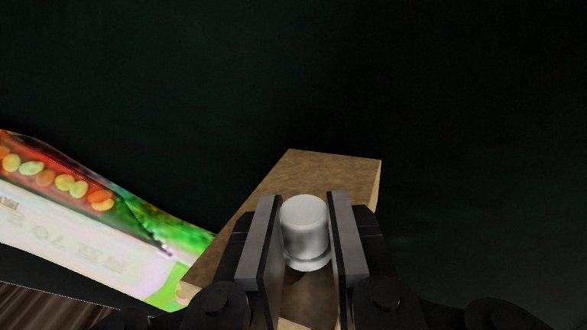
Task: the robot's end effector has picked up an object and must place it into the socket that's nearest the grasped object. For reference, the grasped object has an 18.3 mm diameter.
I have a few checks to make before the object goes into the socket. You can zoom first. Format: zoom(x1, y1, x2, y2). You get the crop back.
zoom(190, 130, 390, 330)
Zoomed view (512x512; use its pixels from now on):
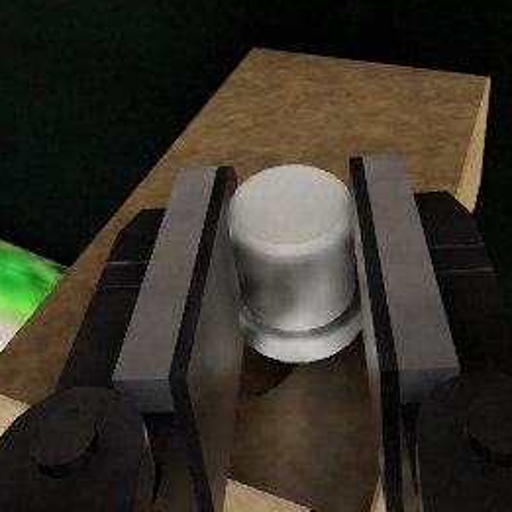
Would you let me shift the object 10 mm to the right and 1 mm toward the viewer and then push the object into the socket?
No. That move goes the wrong way. Swing the object's rear end 3.3 degrees away from the viewer, pivoting on its leading end. Shift the object 10 mm to the left and 1 mm toward the viewer. Then slide it straight in.
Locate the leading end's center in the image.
(299, 303)
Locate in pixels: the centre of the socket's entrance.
(232, 336)
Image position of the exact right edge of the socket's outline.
(305, 327)
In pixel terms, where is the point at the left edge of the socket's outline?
(160, 346)
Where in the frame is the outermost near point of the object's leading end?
(309, 363)
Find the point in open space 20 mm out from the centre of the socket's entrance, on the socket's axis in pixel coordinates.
(215, 228)
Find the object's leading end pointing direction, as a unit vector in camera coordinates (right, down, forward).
[0.09, 0.81, 0.58]
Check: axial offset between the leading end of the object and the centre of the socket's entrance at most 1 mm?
No
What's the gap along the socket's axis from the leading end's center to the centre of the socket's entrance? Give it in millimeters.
4 mm
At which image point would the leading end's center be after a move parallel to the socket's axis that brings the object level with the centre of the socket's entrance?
(301, 322)
